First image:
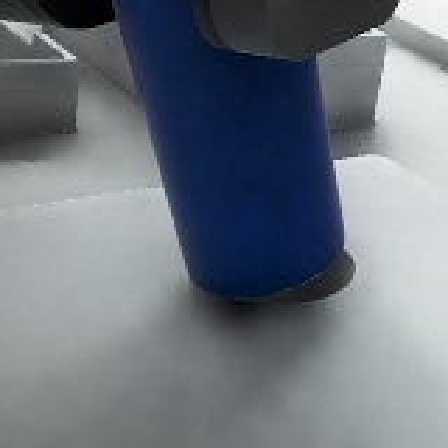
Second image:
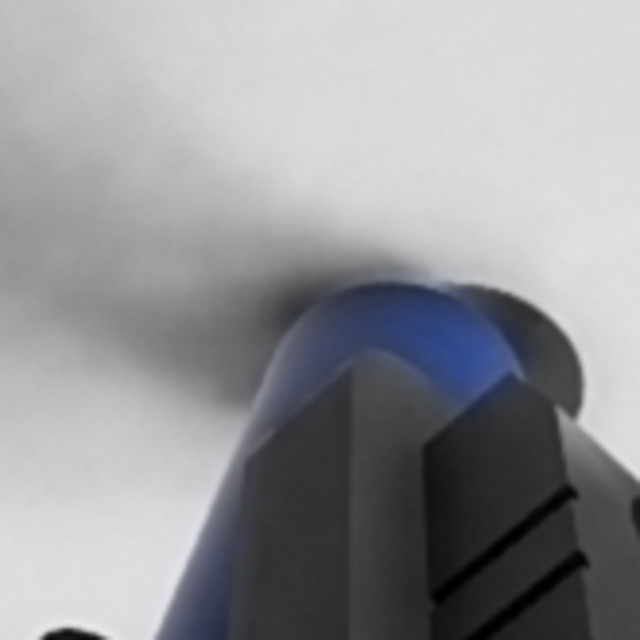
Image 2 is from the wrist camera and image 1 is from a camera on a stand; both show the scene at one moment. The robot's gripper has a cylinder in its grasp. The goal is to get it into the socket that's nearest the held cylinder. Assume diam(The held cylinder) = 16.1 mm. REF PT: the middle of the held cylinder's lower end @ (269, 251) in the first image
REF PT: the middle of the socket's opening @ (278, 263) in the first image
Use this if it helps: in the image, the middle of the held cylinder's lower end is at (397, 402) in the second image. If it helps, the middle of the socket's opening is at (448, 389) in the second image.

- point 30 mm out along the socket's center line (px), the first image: (314, 13)
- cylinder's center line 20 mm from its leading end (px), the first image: (234, 91)
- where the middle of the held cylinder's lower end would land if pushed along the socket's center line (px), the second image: (399, 365)
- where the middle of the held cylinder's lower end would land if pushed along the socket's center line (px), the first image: (265, 278)

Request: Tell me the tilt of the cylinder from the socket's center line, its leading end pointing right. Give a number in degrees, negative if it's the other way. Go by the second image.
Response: 5

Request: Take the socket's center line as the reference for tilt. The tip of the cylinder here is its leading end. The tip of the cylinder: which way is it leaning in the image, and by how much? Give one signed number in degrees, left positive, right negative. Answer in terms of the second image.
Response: -5°

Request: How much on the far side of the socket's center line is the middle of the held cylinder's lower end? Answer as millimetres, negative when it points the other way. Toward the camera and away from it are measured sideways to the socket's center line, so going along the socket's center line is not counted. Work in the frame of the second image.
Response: -1.8

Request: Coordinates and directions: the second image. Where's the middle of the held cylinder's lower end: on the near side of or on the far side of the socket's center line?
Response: near side

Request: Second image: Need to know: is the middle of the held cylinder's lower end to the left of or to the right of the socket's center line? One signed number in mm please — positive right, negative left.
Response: -3.1

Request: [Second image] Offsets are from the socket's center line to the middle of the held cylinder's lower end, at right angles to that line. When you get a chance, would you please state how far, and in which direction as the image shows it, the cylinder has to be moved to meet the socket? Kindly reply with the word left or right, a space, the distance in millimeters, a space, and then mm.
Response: right 3.1 mm

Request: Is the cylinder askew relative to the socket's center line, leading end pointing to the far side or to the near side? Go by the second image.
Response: far side

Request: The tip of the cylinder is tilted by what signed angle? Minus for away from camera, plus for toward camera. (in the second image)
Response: -17°

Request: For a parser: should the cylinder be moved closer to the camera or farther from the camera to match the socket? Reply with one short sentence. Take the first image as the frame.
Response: It should be moved farther from the camera.

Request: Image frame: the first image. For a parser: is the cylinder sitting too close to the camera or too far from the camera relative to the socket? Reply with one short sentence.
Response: It is too close to the camera.
